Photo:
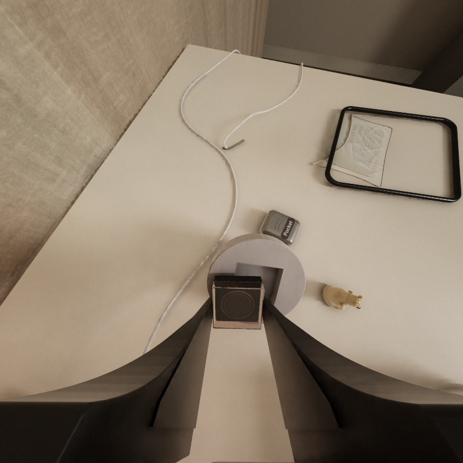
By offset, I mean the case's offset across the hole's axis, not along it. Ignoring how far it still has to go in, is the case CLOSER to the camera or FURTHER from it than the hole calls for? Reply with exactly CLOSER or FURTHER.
FURTHER
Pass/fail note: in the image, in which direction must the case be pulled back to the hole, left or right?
Right
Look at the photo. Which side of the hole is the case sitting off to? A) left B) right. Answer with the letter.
A
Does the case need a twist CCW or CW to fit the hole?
It needs a 7.6° twist CW.
